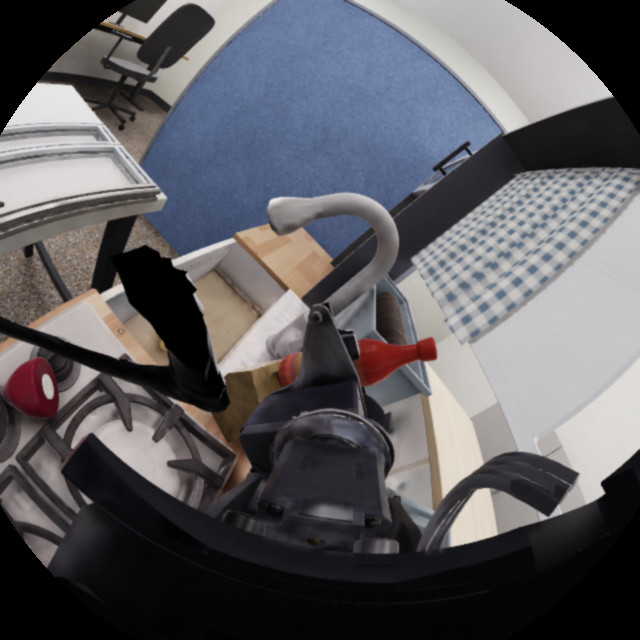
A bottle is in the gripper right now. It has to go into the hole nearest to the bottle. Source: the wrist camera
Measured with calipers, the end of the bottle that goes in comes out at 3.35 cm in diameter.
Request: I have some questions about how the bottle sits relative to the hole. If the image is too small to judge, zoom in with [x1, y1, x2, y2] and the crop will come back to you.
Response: [150, 250, 410, 510]
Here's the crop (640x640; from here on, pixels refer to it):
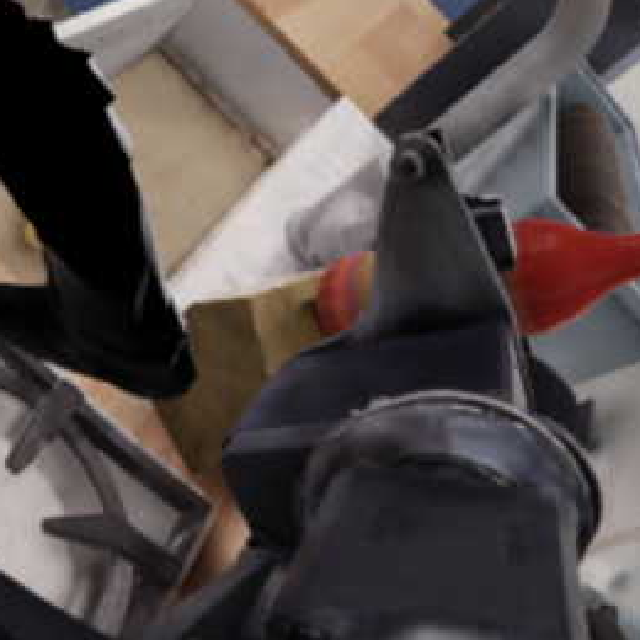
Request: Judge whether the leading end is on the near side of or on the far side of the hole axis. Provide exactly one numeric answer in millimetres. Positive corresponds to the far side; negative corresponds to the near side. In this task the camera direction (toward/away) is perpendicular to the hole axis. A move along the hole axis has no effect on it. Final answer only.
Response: -17
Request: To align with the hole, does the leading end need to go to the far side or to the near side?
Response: far side
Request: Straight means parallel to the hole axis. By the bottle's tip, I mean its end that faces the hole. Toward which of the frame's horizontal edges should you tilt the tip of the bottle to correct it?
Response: Toward the top edge
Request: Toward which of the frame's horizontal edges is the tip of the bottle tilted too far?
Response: Toward the bottom edge
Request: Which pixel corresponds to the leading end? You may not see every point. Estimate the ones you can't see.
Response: (337, 309)
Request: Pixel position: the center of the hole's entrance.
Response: (319, 343)
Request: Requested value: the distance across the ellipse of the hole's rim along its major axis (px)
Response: 93 px
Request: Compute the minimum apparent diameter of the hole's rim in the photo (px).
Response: 57 px
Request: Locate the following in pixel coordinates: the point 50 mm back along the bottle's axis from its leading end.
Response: (483, 285)
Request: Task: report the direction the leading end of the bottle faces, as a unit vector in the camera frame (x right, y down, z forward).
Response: [-0.90, 0.22, 0.36]
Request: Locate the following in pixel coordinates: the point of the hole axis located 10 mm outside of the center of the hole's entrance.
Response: (341, 342)
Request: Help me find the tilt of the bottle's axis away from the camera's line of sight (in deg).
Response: 59°
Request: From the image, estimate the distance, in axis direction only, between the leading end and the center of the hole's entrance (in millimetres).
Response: 22 mm
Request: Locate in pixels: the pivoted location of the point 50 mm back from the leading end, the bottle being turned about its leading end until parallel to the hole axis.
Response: (479, 291)
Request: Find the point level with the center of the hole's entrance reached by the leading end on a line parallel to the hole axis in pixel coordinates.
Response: (286, 315)
